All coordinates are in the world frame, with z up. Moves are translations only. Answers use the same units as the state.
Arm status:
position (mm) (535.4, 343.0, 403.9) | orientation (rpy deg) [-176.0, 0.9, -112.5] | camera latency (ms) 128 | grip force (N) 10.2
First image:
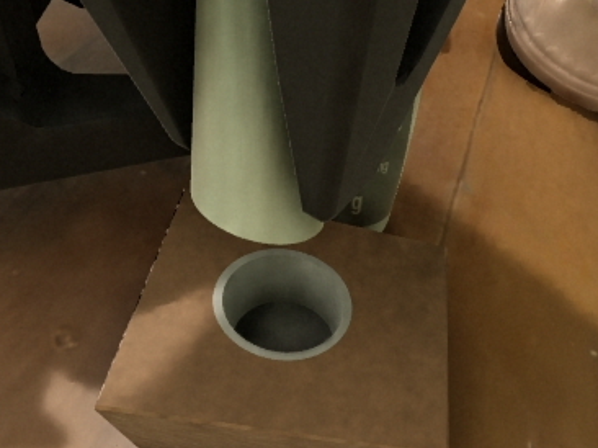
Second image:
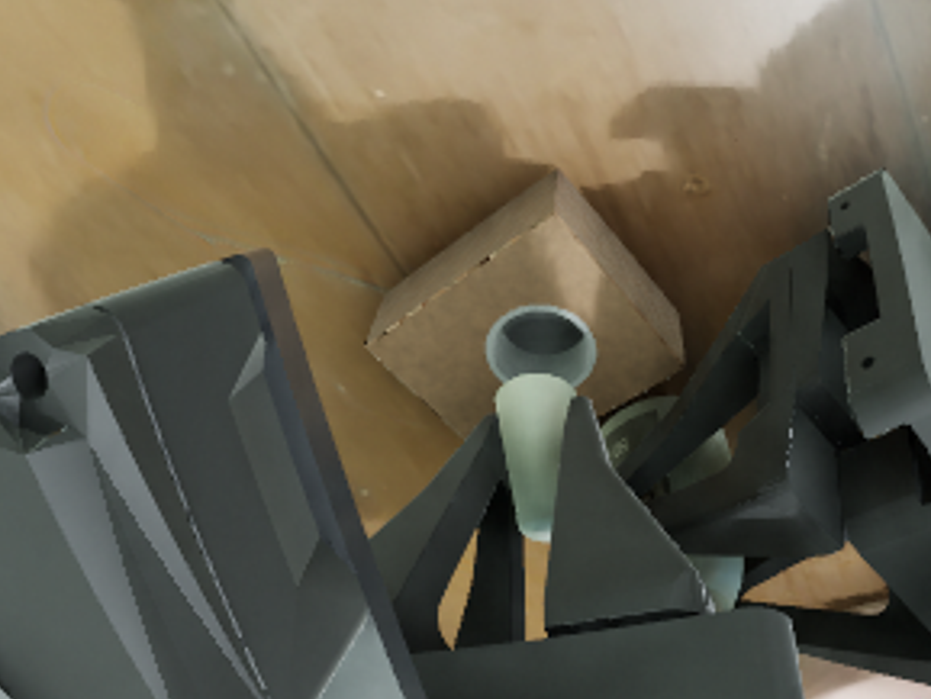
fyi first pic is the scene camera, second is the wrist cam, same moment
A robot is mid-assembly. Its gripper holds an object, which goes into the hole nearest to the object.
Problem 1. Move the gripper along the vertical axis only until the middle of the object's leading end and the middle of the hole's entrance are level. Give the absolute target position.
(535.4, 343.0, 380.3)
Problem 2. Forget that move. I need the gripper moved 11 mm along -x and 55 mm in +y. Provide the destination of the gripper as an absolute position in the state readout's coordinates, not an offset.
(524.4, 398.0, 403.9)
